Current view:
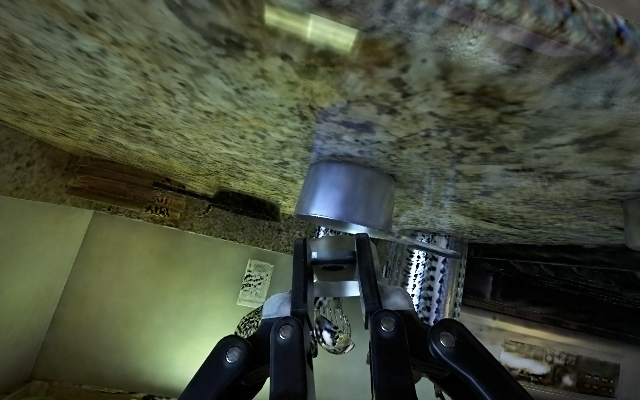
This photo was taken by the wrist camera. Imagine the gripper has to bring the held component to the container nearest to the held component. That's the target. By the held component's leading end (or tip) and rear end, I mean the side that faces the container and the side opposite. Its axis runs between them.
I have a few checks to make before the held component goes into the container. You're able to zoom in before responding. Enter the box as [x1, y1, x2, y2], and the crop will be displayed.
[280, 160, 460, 340]
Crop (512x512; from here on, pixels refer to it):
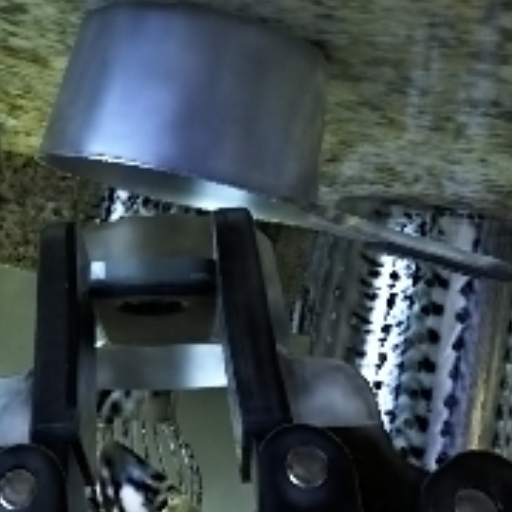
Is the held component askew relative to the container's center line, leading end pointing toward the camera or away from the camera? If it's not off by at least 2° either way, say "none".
Away
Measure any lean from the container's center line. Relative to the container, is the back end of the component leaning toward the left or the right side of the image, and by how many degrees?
Toward the right side, 14 degrees
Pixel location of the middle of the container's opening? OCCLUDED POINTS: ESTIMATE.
[172, 190]
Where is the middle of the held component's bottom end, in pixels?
[162, 250]
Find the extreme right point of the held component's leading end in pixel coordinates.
[268, 248]
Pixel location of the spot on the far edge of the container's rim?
[170, 201]
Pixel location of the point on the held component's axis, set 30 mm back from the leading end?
[167, 353]
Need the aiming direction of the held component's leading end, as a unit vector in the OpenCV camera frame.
[-0.02, -0.88, 0.48]
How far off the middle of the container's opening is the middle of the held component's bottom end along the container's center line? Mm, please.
18 mm
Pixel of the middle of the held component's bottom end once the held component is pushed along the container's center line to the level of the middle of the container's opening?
[174, 190]
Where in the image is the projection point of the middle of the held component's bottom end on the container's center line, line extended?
[159, 249]
